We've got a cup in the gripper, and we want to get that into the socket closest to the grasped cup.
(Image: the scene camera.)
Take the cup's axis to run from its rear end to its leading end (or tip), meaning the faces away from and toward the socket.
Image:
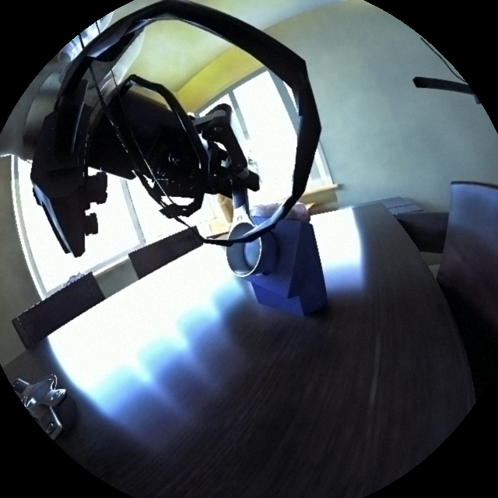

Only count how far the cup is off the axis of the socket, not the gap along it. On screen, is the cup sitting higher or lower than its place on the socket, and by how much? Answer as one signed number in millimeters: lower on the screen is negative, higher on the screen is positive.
+2.2 mm

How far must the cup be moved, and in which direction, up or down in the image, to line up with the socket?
2.2 mm down
